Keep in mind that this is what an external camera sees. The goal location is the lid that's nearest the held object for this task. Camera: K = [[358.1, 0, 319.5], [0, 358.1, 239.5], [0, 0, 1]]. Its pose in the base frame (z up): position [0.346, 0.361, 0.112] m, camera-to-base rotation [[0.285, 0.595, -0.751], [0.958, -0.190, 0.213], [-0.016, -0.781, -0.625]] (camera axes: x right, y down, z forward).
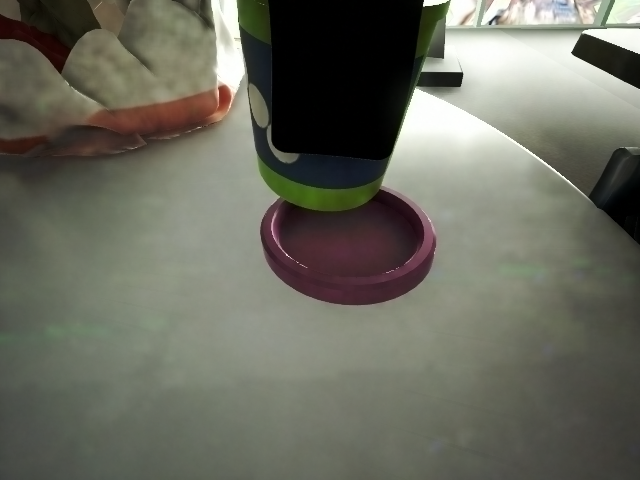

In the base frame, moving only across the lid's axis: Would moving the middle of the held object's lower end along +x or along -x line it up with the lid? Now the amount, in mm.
+x, 14.1 mm
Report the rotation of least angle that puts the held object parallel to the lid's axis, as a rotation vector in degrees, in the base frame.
[5, -8, 0]
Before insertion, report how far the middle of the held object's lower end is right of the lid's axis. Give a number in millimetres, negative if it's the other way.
-7.7
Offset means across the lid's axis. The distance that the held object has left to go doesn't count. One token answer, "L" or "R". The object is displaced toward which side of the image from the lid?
L
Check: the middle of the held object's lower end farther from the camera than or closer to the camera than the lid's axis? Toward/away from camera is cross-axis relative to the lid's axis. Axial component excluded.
farther
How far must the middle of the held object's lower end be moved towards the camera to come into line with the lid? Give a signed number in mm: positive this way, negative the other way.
12.3
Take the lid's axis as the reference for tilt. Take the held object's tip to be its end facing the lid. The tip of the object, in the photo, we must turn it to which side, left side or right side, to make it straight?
right
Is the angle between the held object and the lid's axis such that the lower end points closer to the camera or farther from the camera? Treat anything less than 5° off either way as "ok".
farther
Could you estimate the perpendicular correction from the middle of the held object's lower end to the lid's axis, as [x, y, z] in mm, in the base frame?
[14.1, 3.4, 0.0]
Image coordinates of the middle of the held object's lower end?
[320, 170]
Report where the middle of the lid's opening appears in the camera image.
[346, 222]
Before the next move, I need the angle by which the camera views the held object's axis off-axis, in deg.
56°
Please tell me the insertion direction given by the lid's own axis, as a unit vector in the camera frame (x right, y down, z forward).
[0.02, 0.78, 0.62]
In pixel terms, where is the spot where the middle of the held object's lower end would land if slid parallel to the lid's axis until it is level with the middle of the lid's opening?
[320, 198]
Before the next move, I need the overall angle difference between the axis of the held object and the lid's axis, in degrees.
10°
